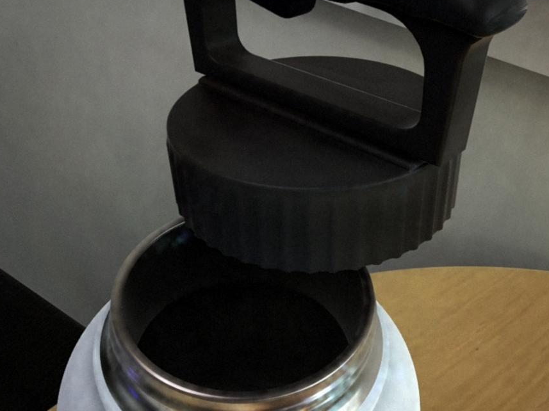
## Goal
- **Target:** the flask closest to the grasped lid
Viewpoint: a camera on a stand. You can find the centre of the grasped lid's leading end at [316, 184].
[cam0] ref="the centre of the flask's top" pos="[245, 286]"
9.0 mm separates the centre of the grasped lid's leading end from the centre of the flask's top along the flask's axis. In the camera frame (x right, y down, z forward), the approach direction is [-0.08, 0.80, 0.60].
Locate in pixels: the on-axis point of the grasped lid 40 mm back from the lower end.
[314, 28]

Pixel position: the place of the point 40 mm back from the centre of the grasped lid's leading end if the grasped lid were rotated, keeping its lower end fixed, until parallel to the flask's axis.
[331, 36]

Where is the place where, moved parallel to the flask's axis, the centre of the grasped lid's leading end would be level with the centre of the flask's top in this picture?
[313, 211]

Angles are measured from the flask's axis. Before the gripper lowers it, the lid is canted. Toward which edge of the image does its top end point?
Left

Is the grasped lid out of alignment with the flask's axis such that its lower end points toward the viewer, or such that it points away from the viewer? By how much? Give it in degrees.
Toward, 6°

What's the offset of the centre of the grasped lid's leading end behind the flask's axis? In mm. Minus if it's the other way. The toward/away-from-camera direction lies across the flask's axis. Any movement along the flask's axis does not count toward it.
+26.7

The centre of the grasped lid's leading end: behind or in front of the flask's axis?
Behind

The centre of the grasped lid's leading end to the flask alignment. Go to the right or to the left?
Left

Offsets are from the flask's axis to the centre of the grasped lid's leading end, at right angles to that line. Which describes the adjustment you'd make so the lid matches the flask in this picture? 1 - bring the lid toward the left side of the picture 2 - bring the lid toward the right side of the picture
1
